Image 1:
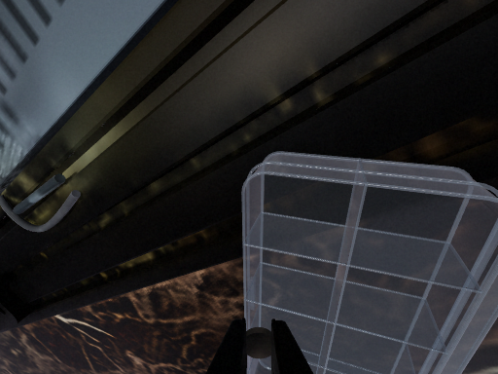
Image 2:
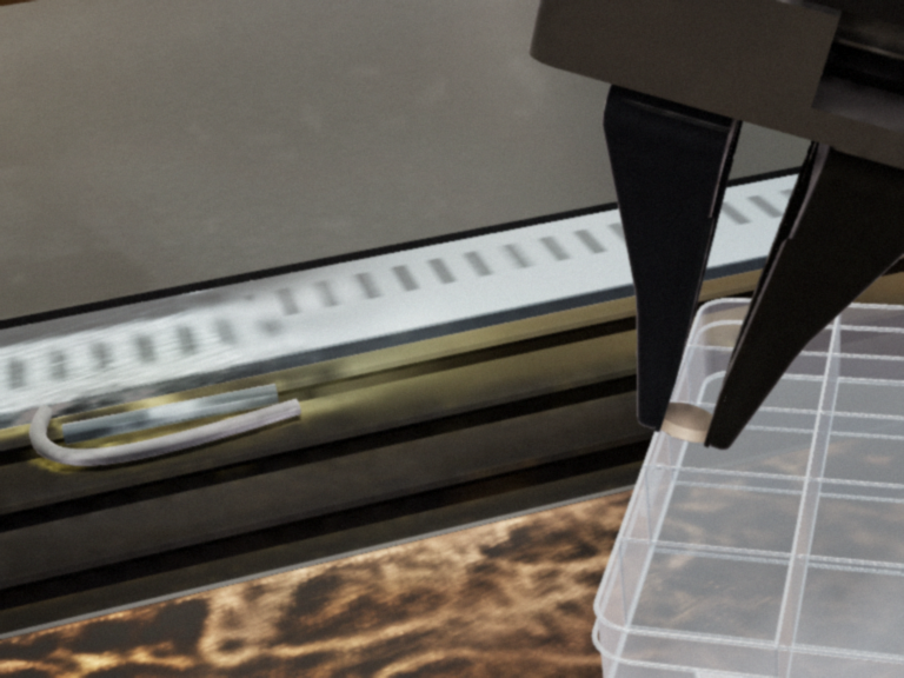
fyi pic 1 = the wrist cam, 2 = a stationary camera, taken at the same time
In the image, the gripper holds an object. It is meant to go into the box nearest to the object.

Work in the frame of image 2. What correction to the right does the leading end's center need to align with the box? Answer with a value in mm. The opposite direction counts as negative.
9.7
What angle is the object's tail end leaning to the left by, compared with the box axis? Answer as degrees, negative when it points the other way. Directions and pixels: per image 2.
-16
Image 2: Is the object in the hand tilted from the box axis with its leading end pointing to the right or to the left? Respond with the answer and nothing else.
left
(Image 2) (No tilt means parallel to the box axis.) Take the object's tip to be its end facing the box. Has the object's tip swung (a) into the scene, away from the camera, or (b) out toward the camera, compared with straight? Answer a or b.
b
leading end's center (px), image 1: (258, 337)
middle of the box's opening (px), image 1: (285, 334)
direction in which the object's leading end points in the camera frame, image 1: [0.05, -0.29, 0.96]
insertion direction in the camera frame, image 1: [0.30, -0.42, 0.86]
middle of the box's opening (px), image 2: (733, 438)
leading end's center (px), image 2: (683, 432)
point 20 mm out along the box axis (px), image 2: (732, 348)
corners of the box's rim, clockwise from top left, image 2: (668, 403), (817, 413), (805, 477), (646, 464)
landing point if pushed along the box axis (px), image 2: (683, 442)
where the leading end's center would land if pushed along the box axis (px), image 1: (260, 331)
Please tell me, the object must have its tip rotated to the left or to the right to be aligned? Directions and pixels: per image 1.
To the right.
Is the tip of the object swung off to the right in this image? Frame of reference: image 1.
No.
